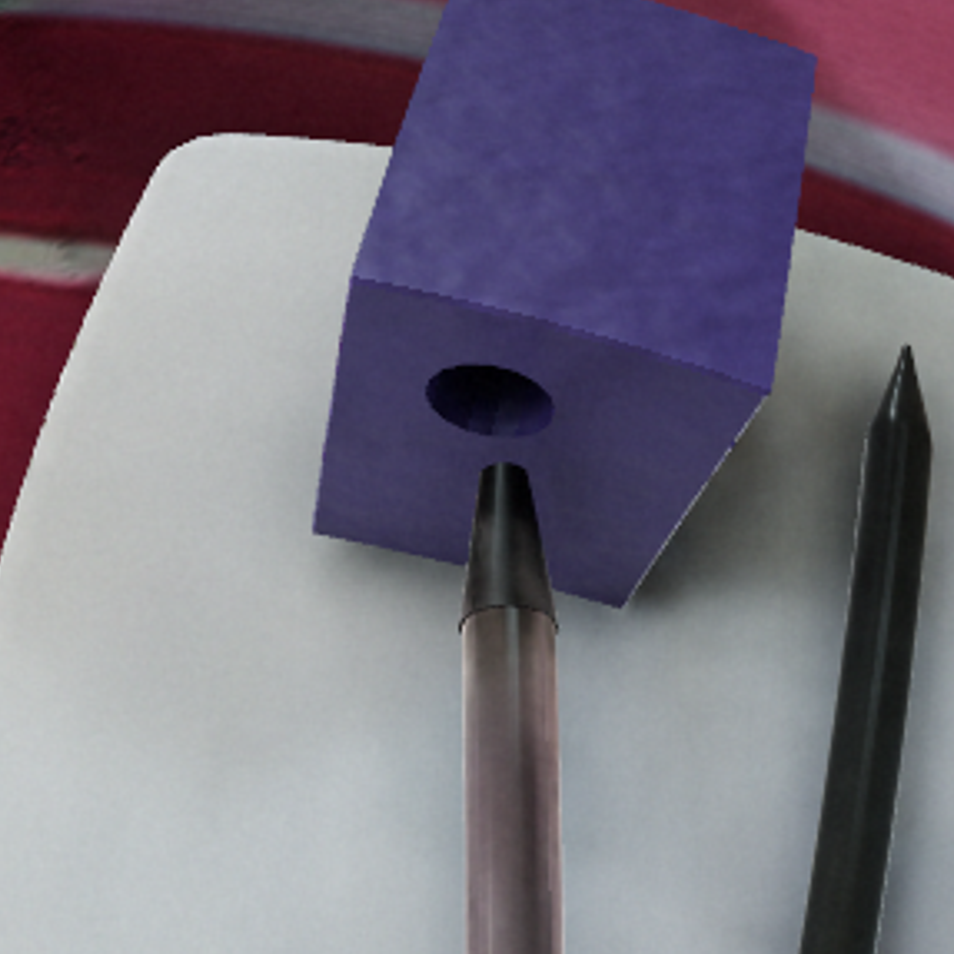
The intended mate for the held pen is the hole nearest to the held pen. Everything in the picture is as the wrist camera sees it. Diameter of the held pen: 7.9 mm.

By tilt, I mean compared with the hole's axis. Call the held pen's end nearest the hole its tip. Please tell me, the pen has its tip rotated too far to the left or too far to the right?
Too far to the left.
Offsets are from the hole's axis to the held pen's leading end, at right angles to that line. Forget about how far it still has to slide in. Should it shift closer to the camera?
Yes
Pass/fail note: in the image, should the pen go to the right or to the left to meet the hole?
To the left
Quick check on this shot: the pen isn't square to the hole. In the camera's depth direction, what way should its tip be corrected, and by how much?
Toward the camera, 3°
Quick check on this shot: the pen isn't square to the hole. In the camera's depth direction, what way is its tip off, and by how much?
Away from the camera, 3°
